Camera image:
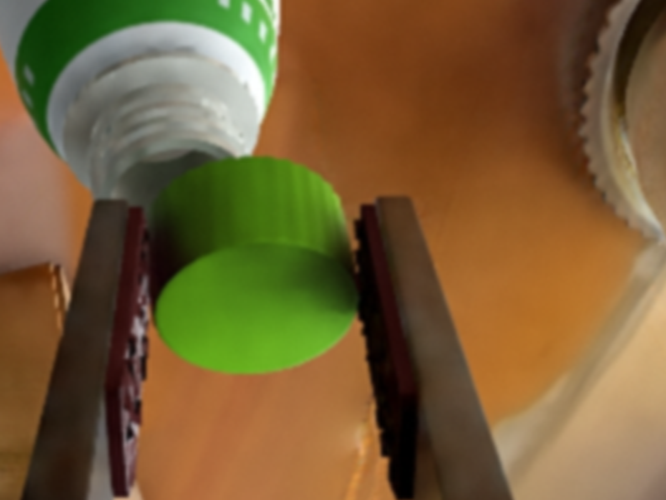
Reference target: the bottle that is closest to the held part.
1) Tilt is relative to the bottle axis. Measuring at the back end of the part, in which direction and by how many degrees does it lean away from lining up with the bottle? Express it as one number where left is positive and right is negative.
+4°
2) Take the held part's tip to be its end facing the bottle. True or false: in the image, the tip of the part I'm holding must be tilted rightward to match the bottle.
False
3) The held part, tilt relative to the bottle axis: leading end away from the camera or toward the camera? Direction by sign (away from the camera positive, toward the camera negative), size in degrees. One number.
-1
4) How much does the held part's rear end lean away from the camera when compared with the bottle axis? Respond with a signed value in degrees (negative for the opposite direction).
1
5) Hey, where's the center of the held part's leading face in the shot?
(242, 227)
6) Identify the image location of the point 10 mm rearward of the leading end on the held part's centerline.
(251, 278)
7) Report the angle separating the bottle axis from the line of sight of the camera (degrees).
45
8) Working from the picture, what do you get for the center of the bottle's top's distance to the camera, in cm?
18.6 cm
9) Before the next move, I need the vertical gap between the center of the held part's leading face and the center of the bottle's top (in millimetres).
8.2
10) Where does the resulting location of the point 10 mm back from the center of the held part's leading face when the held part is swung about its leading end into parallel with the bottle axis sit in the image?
(256, 277)
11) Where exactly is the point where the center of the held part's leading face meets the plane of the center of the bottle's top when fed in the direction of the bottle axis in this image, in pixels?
(232, 190)
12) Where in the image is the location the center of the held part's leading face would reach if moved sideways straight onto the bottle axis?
(181, 233)
